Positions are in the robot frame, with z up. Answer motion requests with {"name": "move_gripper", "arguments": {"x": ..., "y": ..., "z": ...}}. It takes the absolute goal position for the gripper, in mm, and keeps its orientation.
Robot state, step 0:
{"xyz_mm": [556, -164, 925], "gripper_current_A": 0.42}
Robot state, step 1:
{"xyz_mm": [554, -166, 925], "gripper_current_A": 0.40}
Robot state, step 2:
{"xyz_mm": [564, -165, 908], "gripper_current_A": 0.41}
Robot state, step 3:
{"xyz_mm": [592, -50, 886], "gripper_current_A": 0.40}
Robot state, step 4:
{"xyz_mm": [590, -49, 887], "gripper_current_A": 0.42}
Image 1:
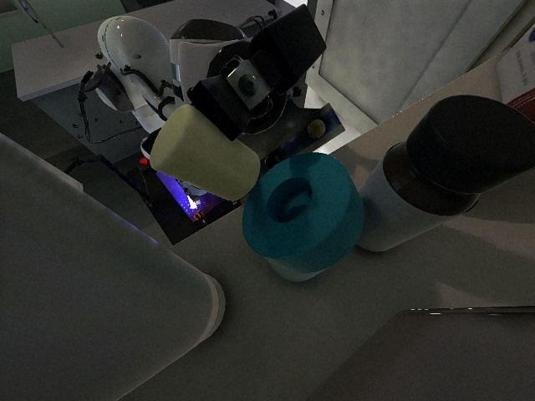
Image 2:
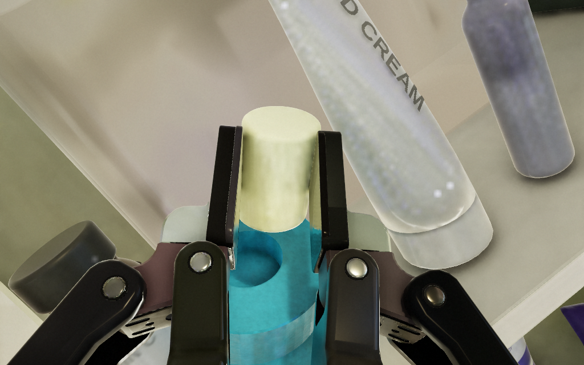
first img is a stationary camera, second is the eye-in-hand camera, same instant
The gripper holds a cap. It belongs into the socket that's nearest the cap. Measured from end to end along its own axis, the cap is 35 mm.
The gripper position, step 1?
[554, -166, 925]
